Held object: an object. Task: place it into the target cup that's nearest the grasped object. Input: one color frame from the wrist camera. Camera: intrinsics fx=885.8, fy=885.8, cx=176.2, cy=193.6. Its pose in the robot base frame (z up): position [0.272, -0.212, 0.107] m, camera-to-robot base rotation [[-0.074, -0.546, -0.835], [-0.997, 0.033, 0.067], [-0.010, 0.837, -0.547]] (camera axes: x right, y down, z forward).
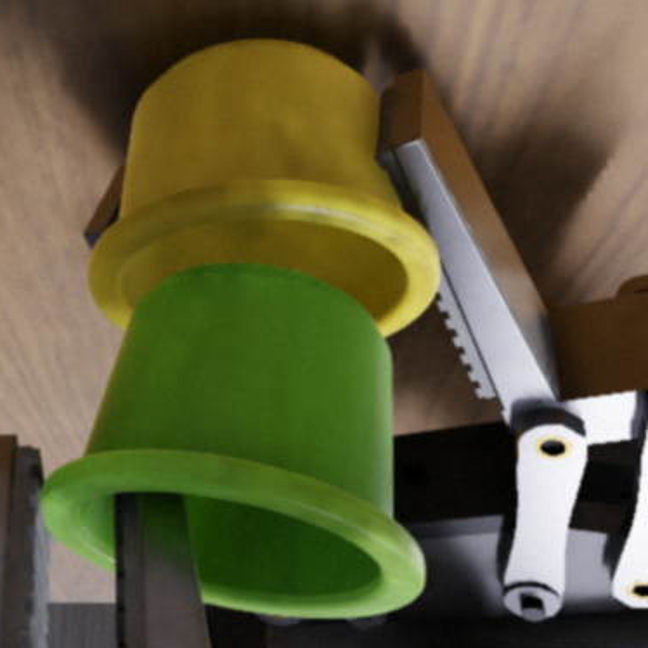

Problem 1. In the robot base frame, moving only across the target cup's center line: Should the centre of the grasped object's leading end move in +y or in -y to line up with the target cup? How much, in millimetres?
0.3 mm -y
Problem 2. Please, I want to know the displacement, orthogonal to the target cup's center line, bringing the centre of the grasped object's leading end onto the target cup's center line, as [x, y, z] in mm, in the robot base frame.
[-0.2, -0.3, 0.0]
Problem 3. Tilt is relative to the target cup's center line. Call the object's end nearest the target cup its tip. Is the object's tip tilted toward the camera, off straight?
No.
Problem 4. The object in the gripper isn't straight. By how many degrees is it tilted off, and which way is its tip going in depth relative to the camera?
6.3°, tip away from the camera
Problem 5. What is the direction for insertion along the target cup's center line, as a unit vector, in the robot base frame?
[0.00, 0.00, -1.00]
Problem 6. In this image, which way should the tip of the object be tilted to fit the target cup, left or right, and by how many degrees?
Left, 10.3 degrees
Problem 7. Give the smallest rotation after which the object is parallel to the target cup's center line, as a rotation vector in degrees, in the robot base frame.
[10, -6, 0]
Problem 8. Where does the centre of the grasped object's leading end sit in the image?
(260, 330)
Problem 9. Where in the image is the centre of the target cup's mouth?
(260, 294)
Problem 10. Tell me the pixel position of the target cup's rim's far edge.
(263, 352)
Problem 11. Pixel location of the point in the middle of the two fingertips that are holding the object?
(80, 499)
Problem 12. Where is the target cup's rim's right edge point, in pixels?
(407, 289)
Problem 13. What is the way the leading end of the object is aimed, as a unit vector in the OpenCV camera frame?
[0.20, -0.77, 0.61]
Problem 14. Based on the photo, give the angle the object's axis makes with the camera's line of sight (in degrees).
59.9
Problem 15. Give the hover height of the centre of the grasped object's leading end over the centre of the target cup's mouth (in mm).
6.1
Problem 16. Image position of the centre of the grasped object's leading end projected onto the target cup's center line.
(262, 330)
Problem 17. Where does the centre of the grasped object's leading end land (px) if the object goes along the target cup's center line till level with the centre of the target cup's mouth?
(258, 294)
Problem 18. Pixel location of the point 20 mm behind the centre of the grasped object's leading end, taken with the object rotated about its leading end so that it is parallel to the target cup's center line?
(266, 460)
